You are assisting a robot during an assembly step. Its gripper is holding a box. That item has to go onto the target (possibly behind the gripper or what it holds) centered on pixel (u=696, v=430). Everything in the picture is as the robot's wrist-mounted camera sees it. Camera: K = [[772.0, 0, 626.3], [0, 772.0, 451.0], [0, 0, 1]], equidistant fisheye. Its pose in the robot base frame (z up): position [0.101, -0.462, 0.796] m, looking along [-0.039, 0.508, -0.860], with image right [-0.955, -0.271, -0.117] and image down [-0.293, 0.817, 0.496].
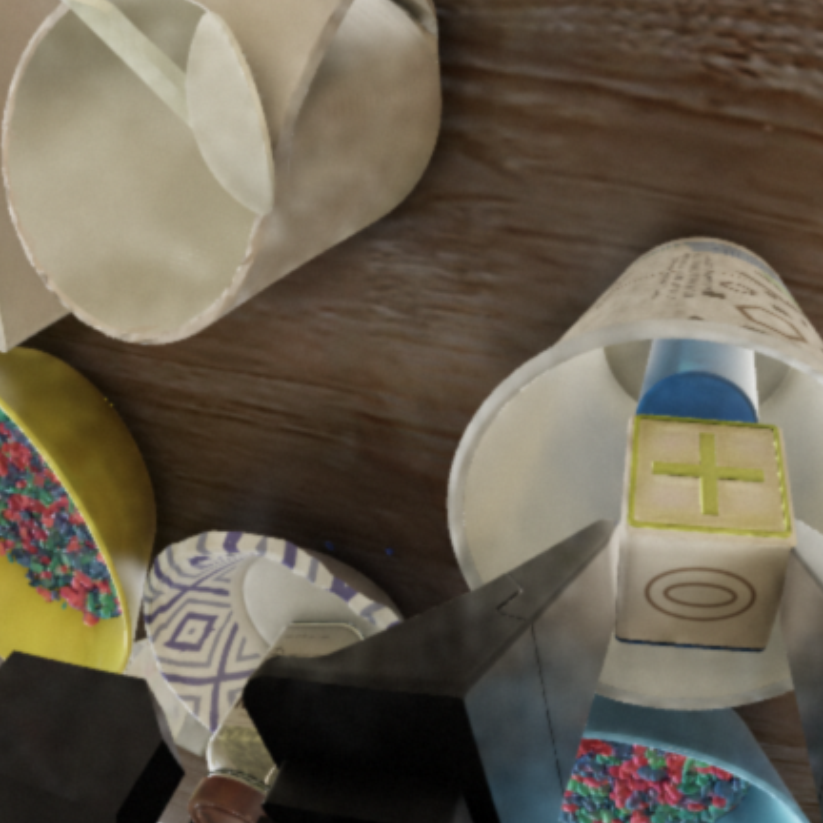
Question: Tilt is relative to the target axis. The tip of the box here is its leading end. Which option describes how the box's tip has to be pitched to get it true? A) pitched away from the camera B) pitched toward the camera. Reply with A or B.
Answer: A

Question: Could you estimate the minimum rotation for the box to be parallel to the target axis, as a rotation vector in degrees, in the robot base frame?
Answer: [9, 4, 0]

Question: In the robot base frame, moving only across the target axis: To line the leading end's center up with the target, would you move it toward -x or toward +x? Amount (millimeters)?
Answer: 0 mm

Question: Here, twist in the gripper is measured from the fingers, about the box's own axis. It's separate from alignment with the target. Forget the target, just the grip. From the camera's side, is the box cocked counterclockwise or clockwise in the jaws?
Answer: clockwise

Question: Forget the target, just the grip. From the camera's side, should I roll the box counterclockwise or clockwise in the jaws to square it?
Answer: counterclockwise

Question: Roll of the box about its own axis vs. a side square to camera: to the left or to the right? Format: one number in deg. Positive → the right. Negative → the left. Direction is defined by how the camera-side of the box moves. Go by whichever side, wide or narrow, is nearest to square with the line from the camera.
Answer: 5

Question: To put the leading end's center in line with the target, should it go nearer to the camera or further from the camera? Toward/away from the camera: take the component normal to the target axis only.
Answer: further

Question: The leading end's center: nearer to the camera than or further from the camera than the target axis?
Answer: nearer

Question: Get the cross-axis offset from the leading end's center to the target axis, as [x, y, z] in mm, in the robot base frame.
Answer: [-0.1, 4.8, 0.0]
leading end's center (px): (698, 476)
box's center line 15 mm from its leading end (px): (697, 529)
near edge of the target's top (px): (700, 371)
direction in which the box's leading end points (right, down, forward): [0.08, -0.63, 0.77]
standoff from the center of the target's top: 28 mm
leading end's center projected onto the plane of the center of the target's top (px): (703, 413)
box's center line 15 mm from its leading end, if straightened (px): (695, 519)
